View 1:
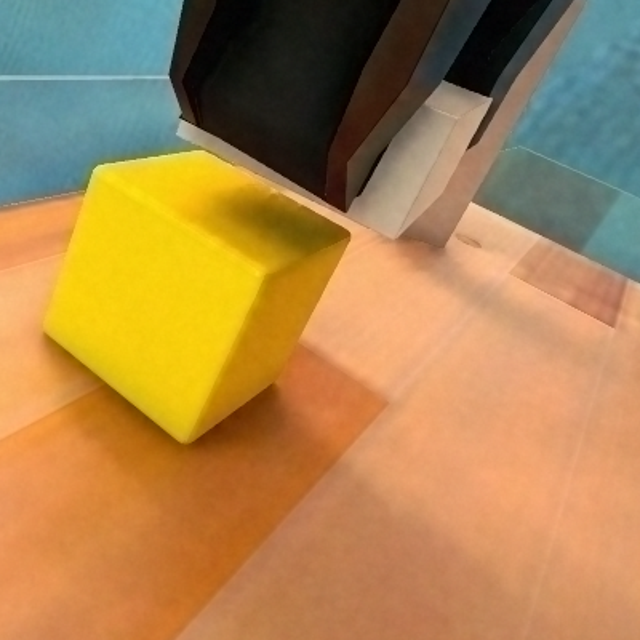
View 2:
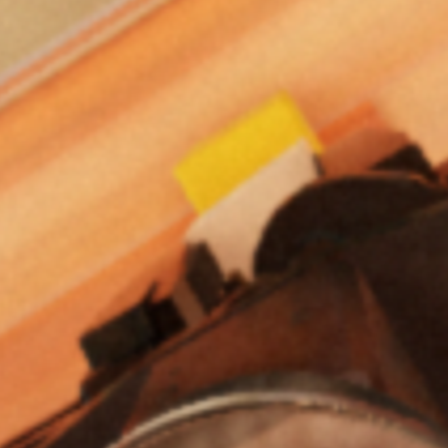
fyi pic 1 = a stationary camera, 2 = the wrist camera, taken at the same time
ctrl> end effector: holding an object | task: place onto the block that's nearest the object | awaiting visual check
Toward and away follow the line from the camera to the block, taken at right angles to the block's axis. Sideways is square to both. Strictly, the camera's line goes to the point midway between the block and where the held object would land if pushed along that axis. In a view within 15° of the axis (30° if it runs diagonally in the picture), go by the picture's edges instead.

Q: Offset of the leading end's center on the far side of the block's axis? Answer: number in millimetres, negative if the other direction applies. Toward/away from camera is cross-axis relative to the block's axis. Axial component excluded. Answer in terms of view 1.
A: -2.0
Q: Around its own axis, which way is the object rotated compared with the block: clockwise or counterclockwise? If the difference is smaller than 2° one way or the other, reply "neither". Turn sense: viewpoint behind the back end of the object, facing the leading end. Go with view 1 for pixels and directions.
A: counterclockwise
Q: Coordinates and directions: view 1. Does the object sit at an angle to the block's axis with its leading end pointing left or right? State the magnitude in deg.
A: right, 1°
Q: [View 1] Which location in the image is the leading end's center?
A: [315, 166]
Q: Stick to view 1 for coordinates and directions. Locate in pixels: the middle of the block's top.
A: [229, 198]
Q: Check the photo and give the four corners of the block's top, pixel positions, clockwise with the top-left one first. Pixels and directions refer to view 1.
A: [89, 162], [201, 146], [358, 232], [269, 274]
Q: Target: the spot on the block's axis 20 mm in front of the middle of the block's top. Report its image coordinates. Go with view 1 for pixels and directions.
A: [285, 66]
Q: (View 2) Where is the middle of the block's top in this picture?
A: [263, 192]
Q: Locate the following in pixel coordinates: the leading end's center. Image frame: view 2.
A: [291, 237]
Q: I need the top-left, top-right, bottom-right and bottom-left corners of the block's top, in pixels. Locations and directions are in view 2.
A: [169, 169], [284, 96], [359, 215], [242, 289]
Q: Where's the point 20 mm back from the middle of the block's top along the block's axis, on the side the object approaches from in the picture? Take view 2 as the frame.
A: [260, 213]
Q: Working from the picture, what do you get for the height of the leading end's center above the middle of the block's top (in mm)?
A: 9.6 mm
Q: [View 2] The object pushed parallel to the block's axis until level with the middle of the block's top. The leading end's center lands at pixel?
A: [291, 225]
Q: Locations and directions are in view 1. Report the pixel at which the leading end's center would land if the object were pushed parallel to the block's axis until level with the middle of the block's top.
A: [286, 228]
